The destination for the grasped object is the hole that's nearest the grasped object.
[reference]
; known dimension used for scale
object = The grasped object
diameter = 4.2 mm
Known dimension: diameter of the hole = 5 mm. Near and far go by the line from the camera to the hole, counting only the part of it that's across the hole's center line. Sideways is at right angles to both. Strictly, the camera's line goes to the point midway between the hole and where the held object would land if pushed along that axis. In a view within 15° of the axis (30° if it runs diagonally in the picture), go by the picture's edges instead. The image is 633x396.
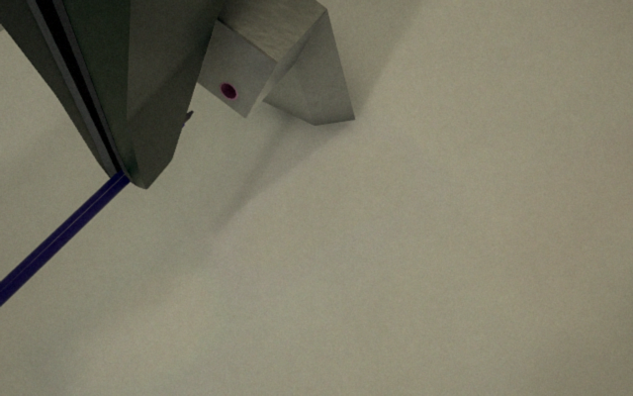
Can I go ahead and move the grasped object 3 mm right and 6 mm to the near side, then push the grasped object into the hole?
Yes. It's already straight, so go ahead.
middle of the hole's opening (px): (228, 91)
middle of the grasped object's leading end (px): (192, 111)
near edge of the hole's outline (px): (232, 87)
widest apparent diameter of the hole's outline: 18 px
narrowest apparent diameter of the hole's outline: 12 px
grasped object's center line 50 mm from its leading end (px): (68, 229)
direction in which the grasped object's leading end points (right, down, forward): [0.49, -0.63, 0.60]
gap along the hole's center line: 10 mm
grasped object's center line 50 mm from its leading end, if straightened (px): (74, 232)
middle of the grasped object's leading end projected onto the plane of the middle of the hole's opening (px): (211, 92)
